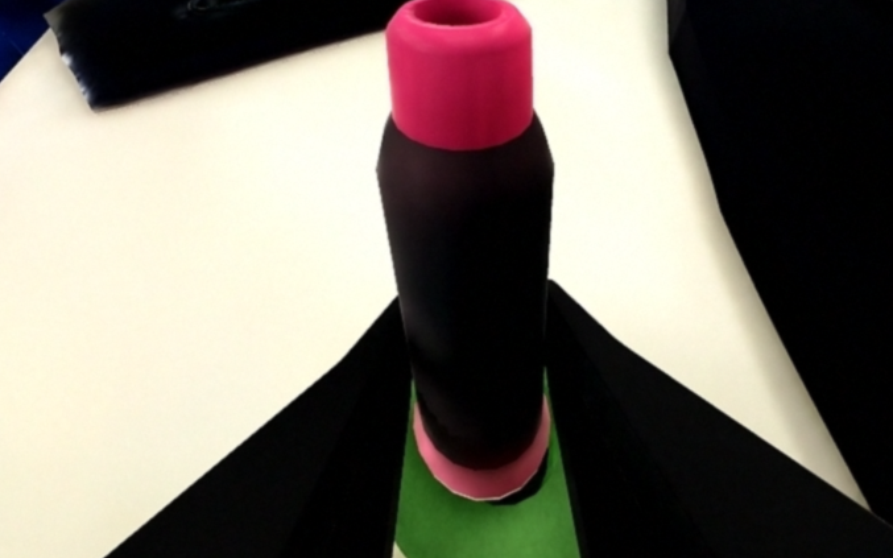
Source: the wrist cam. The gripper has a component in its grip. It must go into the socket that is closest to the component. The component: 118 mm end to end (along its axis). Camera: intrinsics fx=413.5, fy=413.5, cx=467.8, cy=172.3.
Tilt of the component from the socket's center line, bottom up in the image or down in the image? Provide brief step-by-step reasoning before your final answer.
Bottom at [481, 417]
50 mm back along its center line: [479, 324]
If it were straight, that would be at [481, 359]
The difference has a component of 36.7 px up in the image
At about 4.66 px/mm, that's 36.7 / 4.66 = 7.9 mm
Its tail end leans asin(7.9 / 50) = 9° that way, so its bottom points down in the image
Final answer: Down

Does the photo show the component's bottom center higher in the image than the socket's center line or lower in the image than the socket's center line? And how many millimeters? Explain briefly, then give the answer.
Bottom at [481, 417], socket at [497, 423]
Gap along the axis ≈ 16.8 mm
Pushed straight in, it lands at [481, 430]
Its miss has a component of 6.7 px down in the image
Scale that way ≈ 3.49 px/mm
Offset = 6.7 / 3.49 = 1.9 mm
Final answer: 1.9 mm lower

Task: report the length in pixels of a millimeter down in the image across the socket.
3.5

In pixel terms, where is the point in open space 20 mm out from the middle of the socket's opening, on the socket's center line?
[498, 407]

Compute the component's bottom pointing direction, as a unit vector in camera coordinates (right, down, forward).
[0.03, 0.79, 0.62]

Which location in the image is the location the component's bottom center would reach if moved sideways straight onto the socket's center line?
[498, 410]
